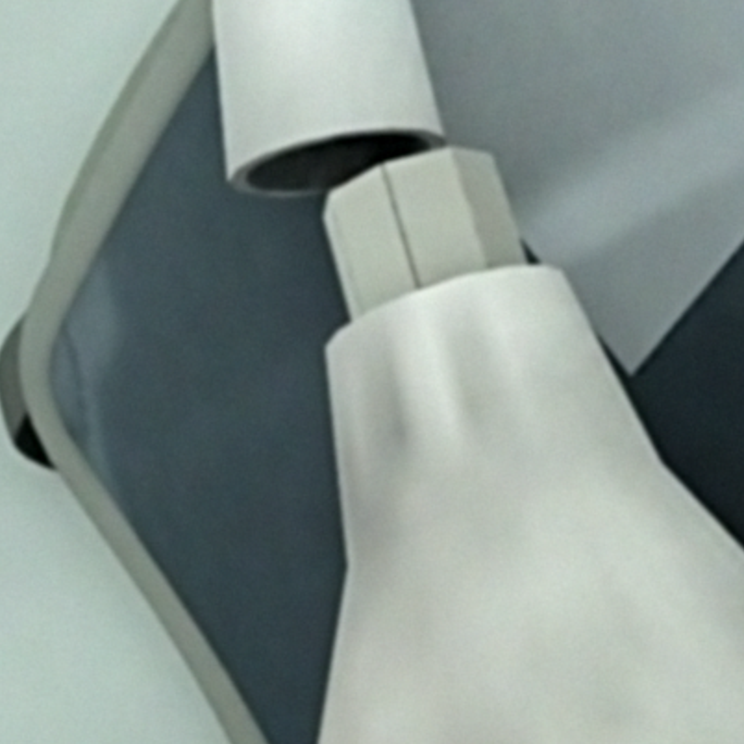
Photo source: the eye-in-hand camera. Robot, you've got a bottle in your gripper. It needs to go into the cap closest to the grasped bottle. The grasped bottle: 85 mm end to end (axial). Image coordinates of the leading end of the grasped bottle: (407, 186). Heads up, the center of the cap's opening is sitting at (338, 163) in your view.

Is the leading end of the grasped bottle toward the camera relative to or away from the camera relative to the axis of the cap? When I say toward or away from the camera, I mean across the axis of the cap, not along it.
Toward
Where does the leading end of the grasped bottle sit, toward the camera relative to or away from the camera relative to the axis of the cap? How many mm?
8 mm toward
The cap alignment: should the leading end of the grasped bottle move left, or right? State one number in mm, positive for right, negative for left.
-4
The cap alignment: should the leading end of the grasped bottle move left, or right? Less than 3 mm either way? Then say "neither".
Left
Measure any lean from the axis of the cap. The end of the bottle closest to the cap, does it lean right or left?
It leans left.
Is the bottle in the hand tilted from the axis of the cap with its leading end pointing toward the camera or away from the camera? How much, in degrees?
5° away
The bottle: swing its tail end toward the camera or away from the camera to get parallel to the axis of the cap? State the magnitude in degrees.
5° away
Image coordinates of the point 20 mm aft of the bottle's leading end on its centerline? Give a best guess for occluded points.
(499, 492)
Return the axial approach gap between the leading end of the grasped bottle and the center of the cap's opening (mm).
4
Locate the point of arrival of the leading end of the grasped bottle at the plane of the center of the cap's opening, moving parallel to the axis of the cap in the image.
(395, 120)
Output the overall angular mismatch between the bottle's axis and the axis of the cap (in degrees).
8
